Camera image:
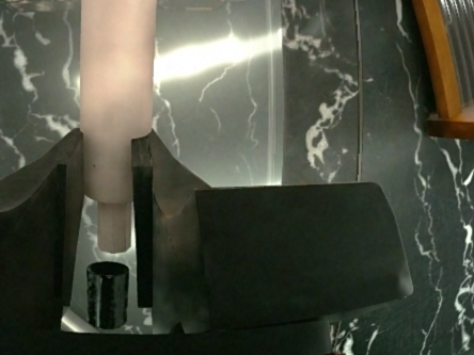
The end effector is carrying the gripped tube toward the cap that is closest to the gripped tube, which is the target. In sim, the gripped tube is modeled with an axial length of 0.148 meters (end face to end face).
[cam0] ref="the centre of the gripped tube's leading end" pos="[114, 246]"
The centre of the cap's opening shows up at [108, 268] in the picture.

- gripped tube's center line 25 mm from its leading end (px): [114, 187]
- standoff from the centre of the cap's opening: 11 mm
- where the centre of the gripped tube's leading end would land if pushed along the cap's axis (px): [113, 270]
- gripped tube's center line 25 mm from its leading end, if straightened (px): [115, 184]

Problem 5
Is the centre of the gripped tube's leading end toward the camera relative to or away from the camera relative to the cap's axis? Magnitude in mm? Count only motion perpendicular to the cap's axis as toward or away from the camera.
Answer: toward, 2 mm

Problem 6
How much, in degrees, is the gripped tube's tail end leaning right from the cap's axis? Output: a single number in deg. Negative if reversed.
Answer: -1

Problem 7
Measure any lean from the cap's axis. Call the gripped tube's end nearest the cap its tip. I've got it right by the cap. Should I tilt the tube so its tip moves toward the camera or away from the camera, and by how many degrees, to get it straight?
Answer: Tip toward the camera, 9°
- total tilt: 9 degrees
